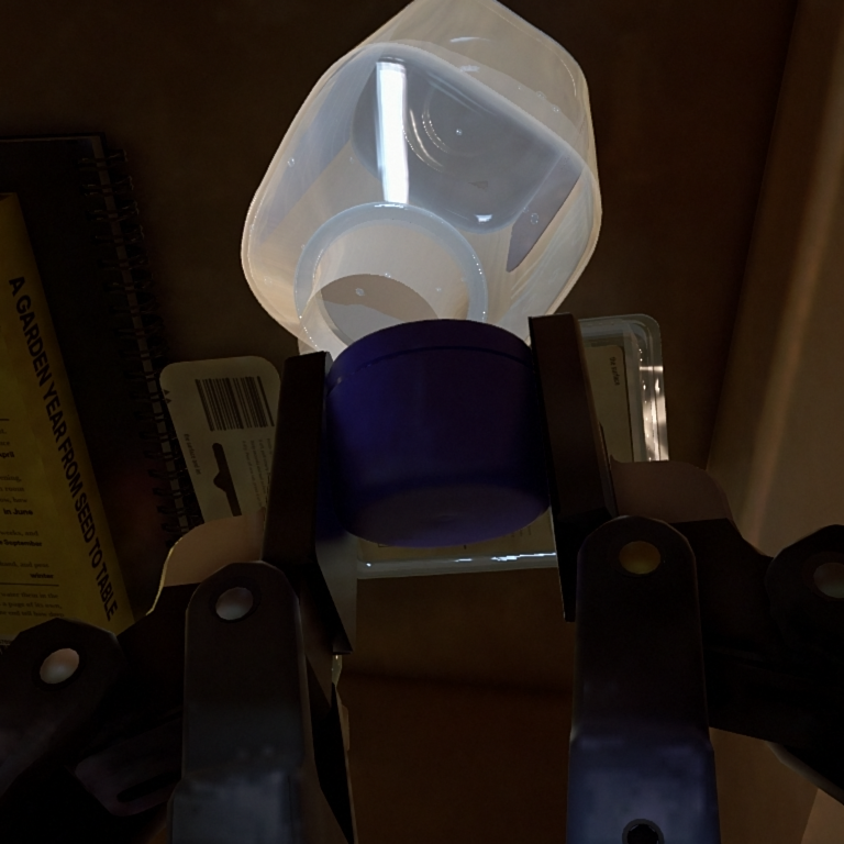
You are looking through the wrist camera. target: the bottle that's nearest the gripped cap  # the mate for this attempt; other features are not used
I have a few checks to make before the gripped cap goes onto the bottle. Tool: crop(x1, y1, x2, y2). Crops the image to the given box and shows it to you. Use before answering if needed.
crop(240, 140, 690, 590)
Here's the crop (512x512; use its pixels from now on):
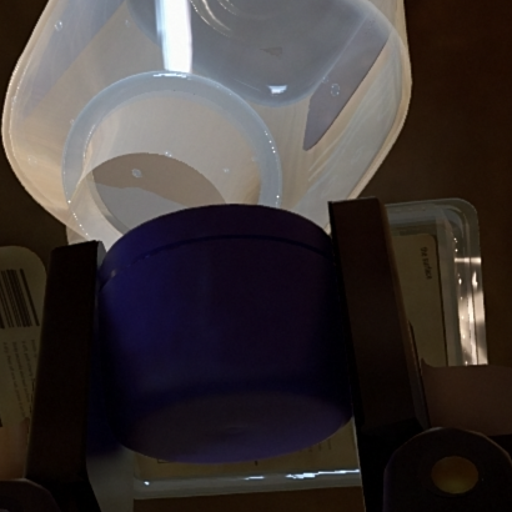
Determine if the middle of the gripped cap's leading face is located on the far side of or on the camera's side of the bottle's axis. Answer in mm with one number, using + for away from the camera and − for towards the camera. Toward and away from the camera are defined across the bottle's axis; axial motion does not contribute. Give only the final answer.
-5.2
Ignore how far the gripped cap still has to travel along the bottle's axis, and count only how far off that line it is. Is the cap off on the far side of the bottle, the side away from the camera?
No
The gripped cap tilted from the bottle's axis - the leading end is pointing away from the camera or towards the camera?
Towards
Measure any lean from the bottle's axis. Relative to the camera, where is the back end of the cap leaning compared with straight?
Away from the camera
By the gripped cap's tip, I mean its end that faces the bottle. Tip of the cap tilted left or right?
Left
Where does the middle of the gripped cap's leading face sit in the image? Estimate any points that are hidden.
[218, 262]
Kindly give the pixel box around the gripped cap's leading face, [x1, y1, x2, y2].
[98, 200, 336, 313]
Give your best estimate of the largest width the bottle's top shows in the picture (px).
173 px
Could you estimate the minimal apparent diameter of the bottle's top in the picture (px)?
153 px
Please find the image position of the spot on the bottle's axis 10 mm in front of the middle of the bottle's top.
[135, 267]
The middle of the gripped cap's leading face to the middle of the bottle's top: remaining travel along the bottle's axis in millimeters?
11.2 mm
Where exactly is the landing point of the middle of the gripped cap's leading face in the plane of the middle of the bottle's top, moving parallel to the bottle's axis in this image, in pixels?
[228, 224]
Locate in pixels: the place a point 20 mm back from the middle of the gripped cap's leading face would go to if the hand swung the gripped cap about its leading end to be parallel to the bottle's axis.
[195, 345]
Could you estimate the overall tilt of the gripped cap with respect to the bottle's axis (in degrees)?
37 deg
